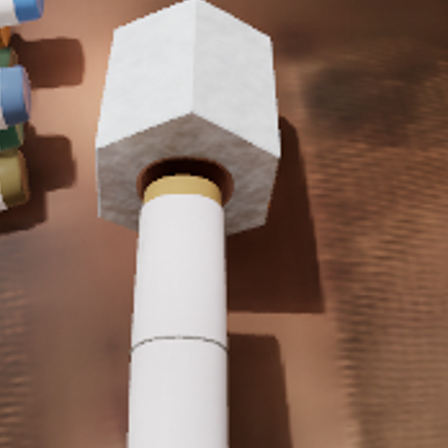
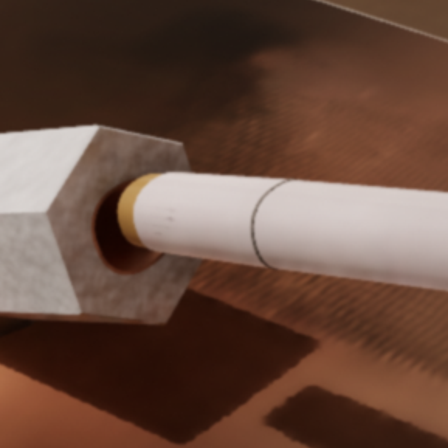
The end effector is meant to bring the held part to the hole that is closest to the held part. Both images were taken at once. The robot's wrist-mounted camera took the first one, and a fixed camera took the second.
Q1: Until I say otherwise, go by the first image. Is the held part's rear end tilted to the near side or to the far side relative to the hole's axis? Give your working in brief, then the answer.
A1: If it were straight, the held part would be seen about 44° from end-on
It's seen about 50° from end-on
Its rear end leans 50 - 44 = 6° to the far side, so its leading end points to the near side
Final answer: Far side
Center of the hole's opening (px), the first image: [185, 186]
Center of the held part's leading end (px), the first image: [182, 194]
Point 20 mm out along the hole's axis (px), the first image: [182, 259]
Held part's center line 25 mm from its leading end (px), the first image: [180, 301]
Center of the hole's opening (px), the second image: [133, 226]
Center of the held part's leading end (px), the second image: [145, 209]
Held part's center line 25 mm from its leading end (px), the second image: [240, 219]
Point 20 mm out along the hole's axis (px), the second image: [203, 225]
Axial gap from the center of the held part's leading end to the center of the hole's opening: 5.9 mm
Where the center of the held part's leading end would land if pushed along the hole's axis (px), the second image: [125, 210]
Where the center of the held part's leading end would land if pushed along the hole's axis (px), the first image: [183, 174]
